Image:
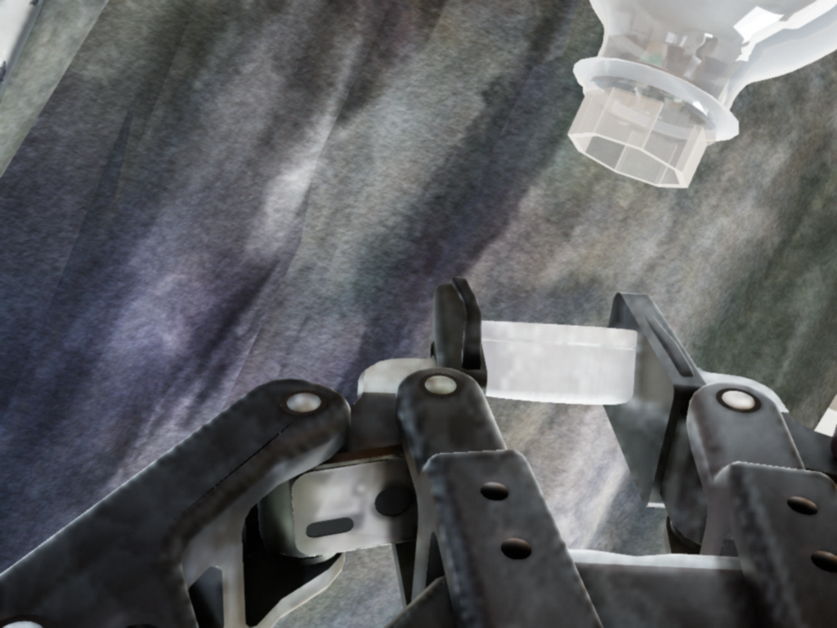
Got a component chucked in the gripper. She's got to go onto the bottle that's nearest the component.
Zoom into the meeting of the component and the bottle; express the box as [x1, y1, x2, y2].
[310, 100, 720, 510]
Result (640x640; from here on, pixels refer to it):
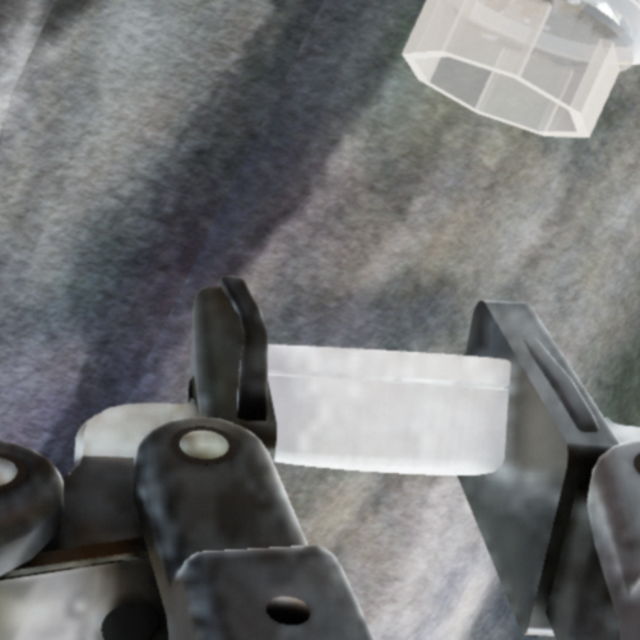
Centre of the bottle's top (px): (495, 96)
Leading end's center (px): (376, 352)
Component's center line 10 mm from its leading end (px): (371, 443)
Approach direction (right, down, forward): [0.41, -0.91, 0.01]
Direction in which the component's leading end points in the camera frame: [0.06, -1.00, 0.02]
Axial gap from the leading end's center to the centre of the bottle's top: 3.29 cm
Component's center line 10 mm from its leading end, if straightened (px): (339, 435)
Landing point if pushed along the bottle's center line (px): (500, 79)
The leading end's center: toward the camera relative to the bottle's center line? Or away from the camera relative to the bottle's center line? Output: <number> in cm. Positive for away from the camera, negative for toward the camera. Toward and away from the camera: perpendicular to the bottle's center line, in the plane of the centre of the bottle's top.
-0.75
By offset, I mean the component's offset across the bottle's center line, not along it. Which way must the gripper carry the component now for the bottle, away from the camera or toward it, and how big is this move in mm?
Away from the camera, 7.5 mm.
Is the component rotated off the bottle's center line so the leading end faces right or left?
Left
